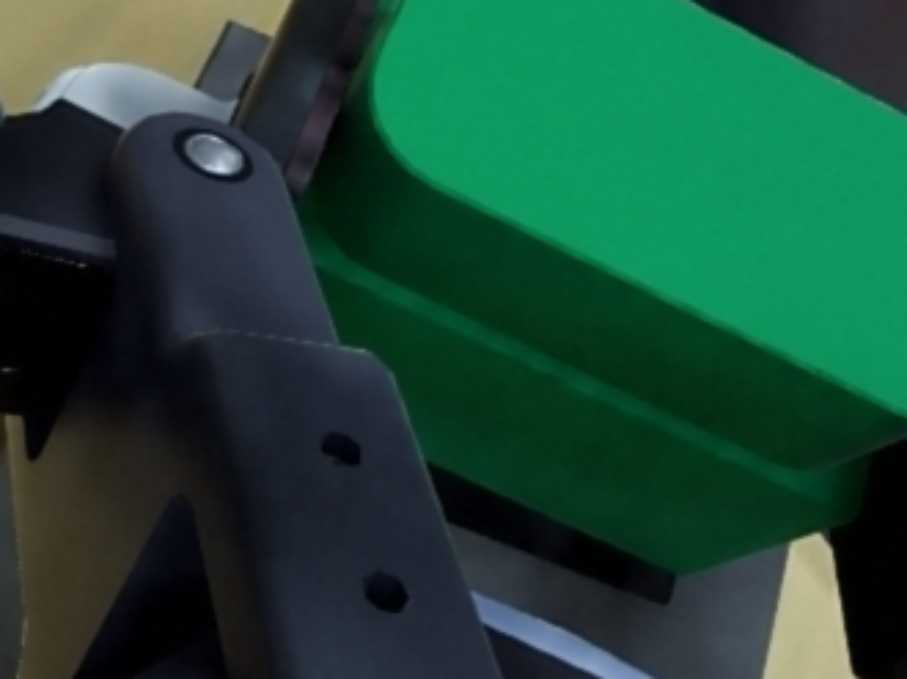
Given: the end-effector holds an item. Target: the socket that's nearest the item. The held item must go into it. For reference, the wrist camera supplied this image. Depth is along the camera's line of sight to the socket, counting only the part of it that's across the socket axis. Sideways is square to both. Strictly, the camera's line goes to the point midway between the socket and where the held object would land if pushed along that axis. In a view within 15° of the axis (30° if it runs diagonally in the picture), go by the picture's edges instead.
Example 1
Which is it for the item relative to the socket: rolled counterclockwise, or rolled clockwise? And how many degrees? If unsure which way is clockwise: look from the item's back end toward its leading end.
1 degree clockwise
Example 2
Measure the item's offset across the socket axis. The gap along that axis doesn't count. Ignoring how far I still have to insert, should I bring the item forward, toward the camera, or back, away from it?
I should bring it forward.
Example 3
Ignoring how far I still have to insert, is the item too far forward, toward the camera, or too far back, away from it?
It's too far back.
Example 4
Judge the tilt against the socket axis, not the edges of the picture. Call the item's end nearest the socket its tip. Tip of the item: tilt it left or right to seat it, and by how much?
Right by 7°
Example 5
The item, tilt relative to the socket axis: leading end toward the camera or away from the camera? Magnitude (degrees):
2 degrees away
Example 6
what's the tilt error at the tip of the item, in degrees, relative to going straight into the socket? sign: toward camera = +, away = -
-2°
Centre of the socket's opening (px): (457, 385)
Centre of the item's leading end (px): (491, 350)
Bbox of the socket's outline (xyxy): [152, 178, 728, 608]
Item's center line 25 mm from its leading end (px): (570, 284)
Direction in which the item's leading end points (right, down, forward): [-0.34, 0.38, 0.86]
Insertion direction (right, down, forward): [-0.25, 0.47, 0.84]
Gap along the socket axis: 9.4 mm
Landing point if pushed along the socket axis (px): (474, 378)
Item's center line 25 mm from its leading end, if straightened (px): (548, 261)
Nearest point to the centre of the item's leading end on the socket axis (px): (474, 357)
